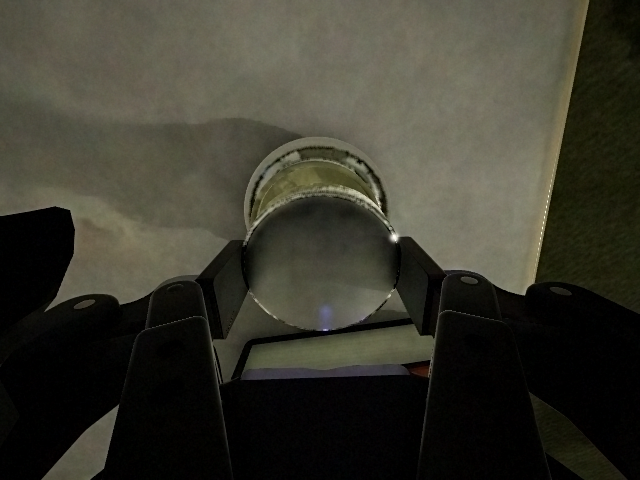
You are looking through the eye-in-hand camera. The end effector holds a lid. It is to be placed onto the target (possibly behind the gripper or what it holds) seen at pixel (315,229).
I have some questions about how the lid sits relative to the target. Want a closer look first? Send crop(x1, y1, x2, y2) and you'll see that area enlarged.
crop(150, 70, 400, 320)
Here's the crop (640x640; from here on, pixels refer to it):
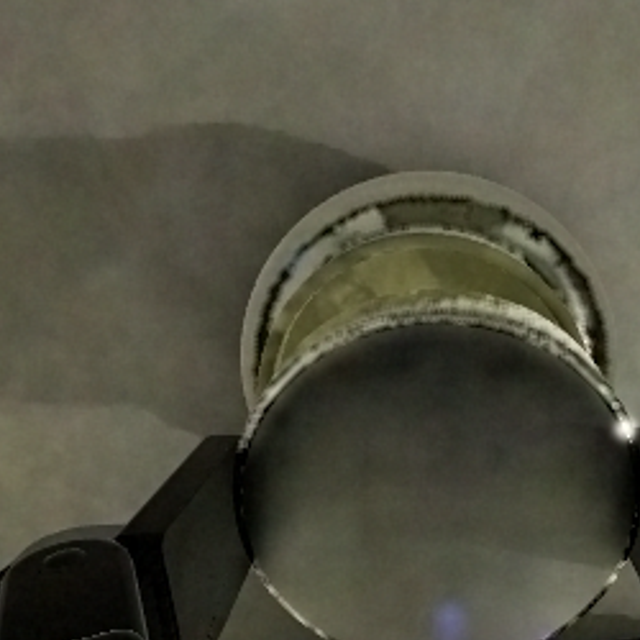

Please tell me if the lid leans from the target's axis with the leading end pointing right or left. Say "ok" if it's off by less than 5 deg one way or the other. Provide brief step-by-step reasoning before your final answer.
Leading end at (438, 473)
10 mm back along its center line: (438, 503)
If it were straight, that would be at (437, 498)
The difference has a component of 1.7 px right
At about 6.38 px/mm, that's 1.7 / 6.38 = 0.3 mm
Its tail end leans asin(0.3 / 10) = 2° that way, so its leading end points left
Final answer: ok

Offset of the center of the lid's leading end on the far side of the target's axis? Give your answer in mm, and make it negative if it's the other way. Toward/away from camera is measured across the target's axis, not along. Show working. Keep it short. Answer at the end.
Leading end at (438, 473), target at (424, 409)
Gap along the axis ≈ 10.7 mm
Pushed straight on, it lands at (438, 450)
Its miss has a component of 40.6 px away from the camera
Scale that way ≈ 5.15 px/mm
Offset = 40.6 / 5.15 = 7.9 mm
Final answer: 7.9

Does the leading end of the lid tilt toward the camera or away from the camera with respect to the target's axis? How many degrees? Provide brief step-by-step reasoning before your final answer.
If it were straight, the lid would be seen about 23° from end-on
It's seen about 28° from end-on
Its tail end leans 28 - 23 = 5° away from the camera, so its leading end points toward the camera
Final answer: toward, 5 deg
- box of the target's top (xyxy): [255, 232, 594, 558]
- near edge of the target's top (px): (436, 231)
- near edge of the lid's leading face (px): (452, 288)
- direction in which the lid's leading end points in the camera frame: [0.00, -0.42, 0.91]
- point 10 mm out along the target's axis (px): (422, 427)
